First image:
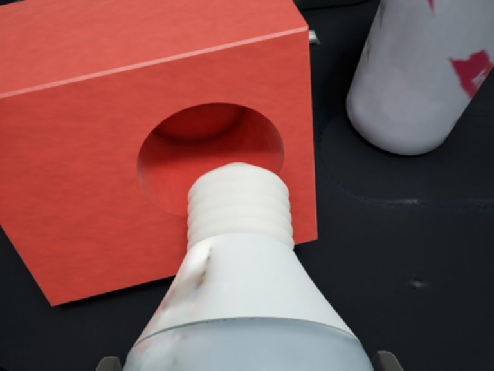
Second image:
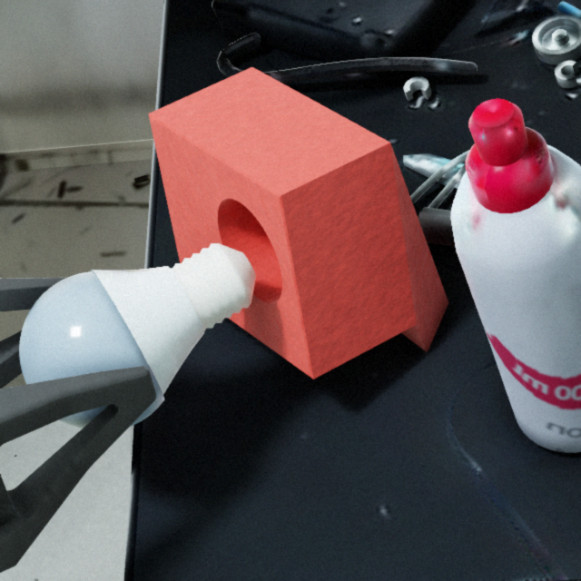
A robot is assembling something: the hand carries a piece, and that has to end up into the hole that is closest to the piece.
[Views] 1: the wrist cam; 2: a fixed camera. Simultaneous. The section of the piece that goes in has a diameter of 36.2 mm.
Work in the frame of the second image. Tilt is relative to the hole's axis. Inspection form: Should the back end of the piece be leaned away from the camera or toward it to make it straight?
The back end should be leaned 16° toward the camera.

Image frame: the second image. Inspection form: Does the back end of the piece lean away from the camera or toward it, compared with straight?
The back end leans 16° away from the camera.

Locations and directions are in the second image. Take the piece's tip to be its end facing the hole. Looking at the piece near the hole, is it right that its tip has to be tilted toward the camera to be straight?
No

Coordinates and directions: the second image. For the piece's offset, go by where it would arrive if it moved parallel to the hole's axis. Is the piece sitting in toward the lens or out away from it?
in

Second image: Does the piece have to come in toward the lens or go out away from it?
out

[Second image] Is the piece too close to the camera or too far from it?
Too close

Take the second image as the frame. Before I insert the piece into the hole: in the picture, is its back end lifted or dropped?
Dropped

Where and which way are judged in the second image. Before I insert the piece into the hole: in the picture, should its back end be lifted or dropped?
Lifted

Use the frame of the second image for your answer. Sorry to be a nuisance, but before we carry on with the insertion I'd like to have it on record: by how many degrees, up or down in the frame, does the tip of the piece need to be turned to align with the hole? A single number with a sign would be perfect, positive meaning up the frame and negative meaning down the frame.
-3°

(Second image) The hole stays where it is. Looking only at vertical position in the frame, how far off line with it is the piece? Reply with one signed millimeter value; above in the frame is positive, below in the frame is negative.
-4.1 mm
